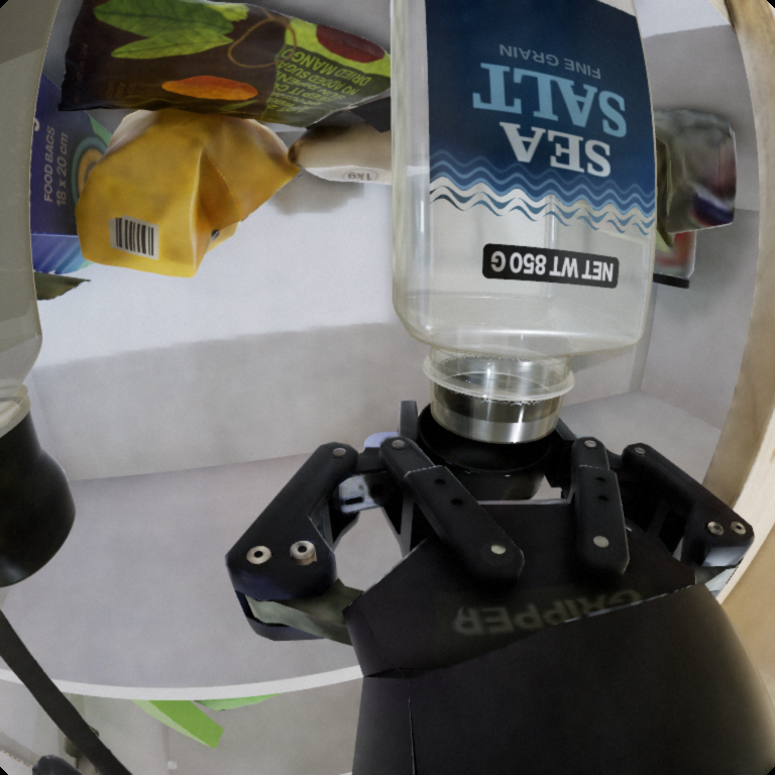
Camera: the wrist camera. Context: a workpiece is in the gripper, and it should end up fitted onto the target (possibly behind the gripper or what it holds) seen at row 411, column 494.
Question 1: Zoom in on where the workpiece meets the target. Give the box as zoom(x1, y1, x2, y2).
zoom(360, 270, 600, 510)
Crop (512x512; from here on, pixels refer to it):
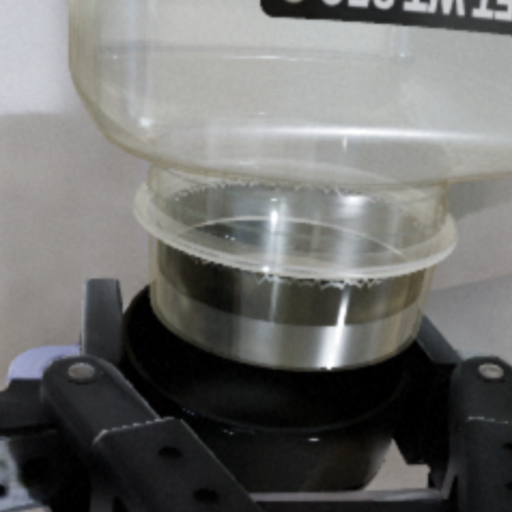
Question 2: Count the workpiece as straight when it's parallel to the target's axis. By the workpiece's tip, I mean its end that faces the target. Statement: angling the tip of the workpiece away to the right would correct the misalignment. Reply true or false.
false
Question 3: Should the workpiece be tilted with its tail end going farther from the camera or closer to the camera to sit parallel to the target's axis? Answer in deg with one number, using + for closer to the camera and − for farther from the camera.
+7
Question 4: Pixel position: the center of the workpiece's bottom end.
(268, 334)
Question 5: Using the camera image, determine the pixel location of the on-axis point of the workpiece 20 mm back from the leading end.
(253, 418)
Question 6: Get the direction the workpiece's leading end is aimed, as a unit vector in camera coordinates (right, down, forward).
[0.00, -0.88, -0.48]
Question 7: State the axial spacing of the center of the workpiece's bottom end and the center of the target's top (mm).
6.7 mm
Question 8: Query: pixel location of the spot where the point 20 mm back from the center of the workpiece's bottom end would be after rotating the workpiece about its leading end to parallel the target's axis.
(256, 425)
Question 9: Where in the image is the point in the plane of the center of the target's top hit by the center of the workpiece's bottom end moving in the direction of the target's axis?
(272, 300)
